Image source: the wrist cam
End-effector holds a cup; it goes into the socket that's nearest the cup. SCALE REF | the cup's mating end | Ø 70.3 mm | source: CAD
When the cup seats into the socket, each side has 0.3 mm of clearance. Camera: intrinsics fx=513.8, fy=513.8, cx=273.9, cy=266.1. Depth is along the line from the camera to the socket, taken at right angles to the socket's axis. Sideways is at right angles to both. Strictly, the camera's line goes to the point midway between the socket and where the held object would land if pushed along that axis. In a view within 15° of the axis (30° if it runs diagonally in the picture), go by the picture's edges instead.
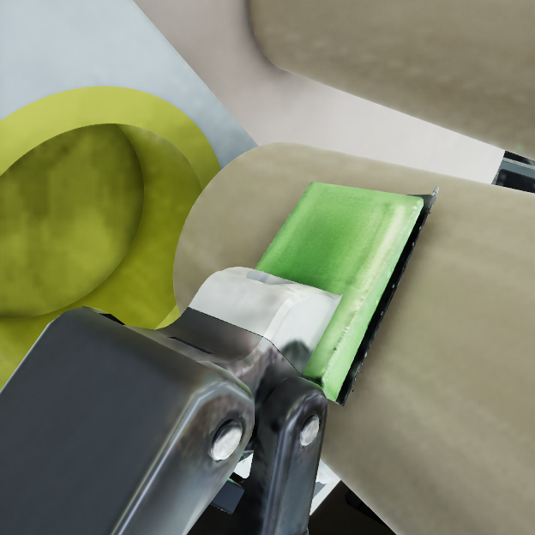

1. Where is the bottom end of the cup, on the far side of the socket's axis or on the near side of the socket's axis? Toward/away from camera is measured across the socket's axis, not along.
far side
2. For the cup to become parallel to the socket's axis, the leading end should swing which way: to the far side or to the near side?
near side
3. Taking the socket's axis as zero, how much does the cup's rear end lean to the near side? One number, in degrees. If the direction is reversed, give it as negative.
6
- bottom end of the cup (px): [262, 248]
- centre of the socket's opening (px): [104, 256]
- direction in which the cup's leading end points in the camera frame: [-0.67, -0.37, 0.64]
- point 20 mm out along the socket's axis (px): [148, 288]
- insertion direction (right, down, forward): [-0.73, -0.40, 0.55]
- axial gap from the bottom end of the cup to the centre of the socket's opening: 18.7 mm
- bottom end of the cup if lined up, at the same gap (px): [145, 286]
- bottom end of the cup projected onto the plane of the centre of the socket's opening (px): [221, 226]
